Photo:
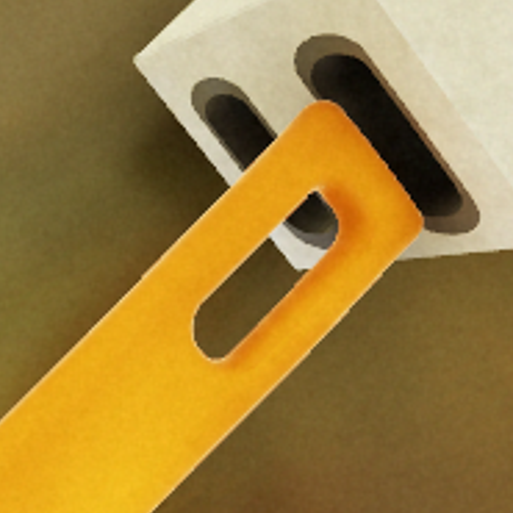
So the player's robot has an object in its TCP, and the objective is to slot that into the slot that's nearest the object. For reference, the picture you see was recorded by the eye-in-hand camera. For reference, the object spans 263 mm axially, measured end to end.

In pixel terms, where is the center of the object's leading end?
(373,159)
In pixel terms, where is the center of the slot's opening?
(385,138)
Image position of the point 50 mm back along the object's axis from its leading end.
(100,449)
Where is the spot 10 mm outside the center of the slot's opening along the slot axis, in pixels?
(331,193)
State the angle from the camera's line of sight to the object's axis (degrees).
56.9 deg
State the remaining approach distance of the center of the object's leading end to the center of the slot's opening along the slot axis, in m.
0.001 m
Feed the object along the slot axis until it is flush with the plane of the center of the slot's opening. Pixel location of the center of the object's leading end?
(379,153)
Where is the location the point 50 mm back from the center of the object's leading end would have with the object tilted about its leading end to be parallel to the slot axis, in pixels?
(93,445)
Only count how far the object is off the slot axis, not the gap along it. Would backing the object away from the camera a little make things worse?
Yes
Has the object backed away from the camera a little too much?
Yes
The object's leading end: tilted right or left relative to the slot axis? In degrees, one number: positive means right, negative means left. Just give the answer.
-0.9
